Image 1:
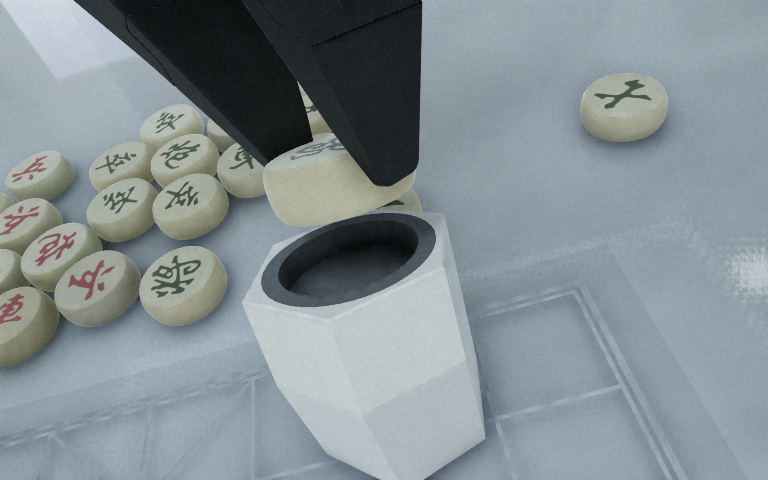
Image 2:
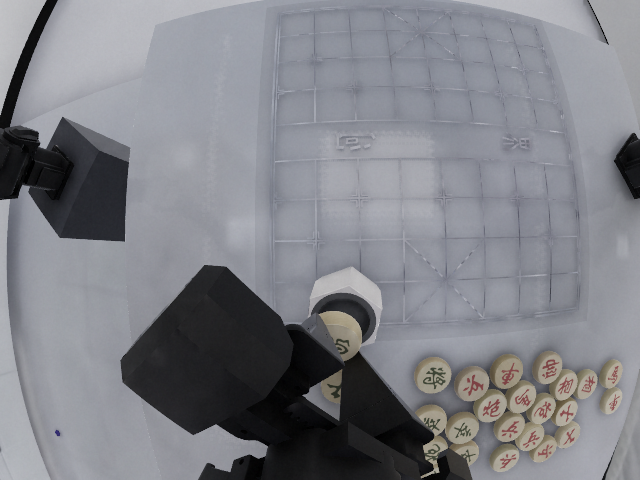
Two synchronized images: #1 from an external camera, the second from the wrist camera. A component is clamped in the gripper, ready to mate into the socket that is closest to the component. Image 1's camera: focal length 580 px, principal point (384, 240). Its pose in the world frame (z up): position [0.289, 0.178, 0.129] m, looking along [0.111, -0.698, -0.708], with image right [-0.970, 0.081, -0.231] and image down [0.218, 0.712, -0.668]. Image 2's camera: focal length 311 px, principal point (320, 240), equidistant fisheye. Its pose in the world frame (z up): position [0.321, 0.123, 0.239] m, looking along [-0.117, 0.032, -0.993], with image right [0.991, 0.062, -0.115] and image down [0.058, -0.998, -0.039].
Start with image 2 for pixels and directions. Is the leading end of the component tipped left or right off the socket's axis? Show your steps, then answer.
Leading end at (334, 331)
10 mm back along its center line: (333, 340)
If it were straight, that would be at (333, 339)
The difference has a component of 0.6 px right
At about 1.57 px/mm, that's 0.6 / 1.57 = 0.4 mm
Its tail end leans asin(0.4 / 10) = 2° that way, so its leading end points left
Answer: left

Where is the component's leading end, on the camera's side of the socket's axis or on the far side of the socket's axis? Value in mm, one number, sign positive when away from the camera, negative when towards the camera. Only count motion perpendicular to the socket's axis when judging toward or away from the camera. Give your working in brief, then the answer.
Image 2: leading end at (334, 331), socket at (343, 321)
Image 1: leading end at (348, 198), socket at (347, 254)
Let g be the gap along the axis, d the offset away from image 2's camera, and s the offset to the right in image 2
s ≈ -5.0 mm
In image 2 it looks 6.8 mm out along the axis: 0.54 g + 0.84 d + 0.02 s = 6.8
In image 1 it looks 13.2 mm out along the axis: 0.9 g + 0.42 d + 0.11 s = 13.2
Solving: g = 16.3 mm, d = -2.3 mm
Answer: -2.3

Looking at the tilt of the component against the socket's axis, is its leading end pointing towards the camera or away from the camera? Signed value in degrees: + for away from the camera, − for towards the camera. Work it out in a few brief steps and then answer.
If it were straight, the component would be seen about 34° from end-on
It's seen about 40° from end-on
Its tail end leans 40 - 34 = 6° away from the camera, so its leading end points towards the camera
Answer: -6
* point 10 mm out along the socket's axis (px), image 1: (337, 220)
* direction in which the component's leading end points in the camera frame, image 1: [0.27, 0.90, 0.34]
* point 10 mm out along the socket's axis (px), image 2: (342, 329)
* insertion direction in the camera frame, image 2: [0.13, -0.30, 0.95]
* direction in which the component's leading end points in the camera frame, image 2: [0.10, -0.39, 0.91]
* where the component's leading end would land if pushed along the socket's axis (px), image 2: (336, 318)
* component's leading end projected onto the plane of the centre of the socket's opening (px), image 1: (365, 255)
